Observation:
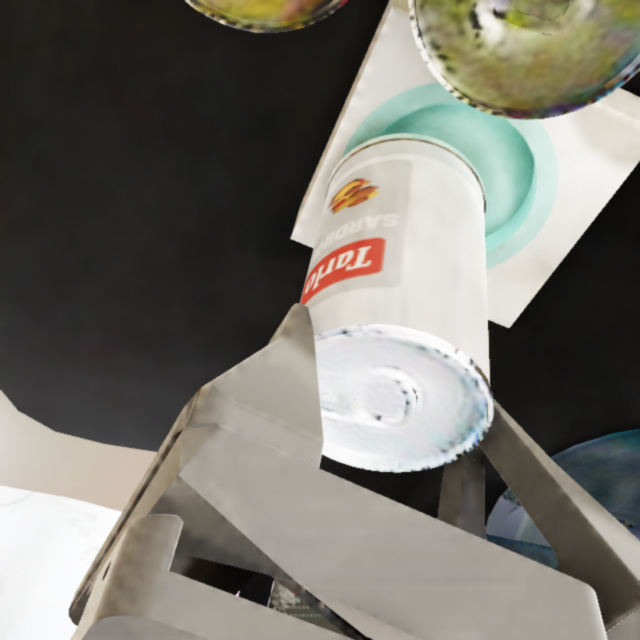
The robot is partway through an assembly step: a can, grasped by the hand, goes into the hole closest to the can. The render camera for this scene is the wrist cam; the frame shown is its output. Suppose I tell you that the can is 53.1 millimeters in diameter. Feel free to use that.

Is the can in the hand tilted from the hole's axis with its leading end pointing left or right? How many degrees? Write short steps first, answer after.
Leading end at [404, 205]
50 mm back along its center line: [393, 305]
If it were straight, that would be at [397, 294]
The difference has a component of 3.7 px left
At about 3.57 px/mm, that's 3.7 / 3.57 = 1.0 mm
Its tail end leans asin(1.0 / 50) = 1° that way, so its leading end points right
Answer: 1 degree right
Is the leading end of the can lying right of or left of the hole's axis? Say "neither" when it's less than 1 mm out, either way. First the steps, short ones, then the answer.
Leading end at [404, 205], hole at [445, 188]
Gap along the axis ≈ 5.3 mm
Pushed straight in, it lands at [404, 197]
Its miss has a component of 40.0 px left
Scale that way ≈ 2.99 px/mm
Offset = 40.0 / 2.99 = 13.4 mm
Answer: Left
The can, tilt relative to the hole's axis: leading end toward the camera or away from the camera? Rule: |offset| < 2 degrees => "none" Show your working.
Leading end at [404, 205]
50 mm back along its center line: [393, 305]
If it were straight, that would be at [397, 294]
The difference has a component of 12.4 px away from the camera
At about 2.84 px/mm, that's 12.4 / 2.84 = 4.4 mm
Its tail end leans asin(4.4 / 50) = 5° that way, so its leading end points toward the camera
Answer: Toward
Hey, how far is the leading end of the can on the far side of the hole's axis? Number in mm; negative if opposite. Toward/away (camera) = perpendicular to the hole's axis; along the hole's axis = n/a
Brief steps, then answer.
Leading end at [404, 205], hole at [445, 188]
Gap along the axis ≈ 5.3 mm
Pushed straight in, it lands at [404, 197]
Its miss has a component of 9.3 px away from the camera
Scale that way ≈ 2.65 px/mm
Offset = 9.3 / 2.65 = 3.5 mm
Answer: 3.5
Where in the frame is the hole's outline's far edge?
[441, 262]
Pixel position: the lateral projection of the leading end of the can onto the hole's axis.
[445, 196]
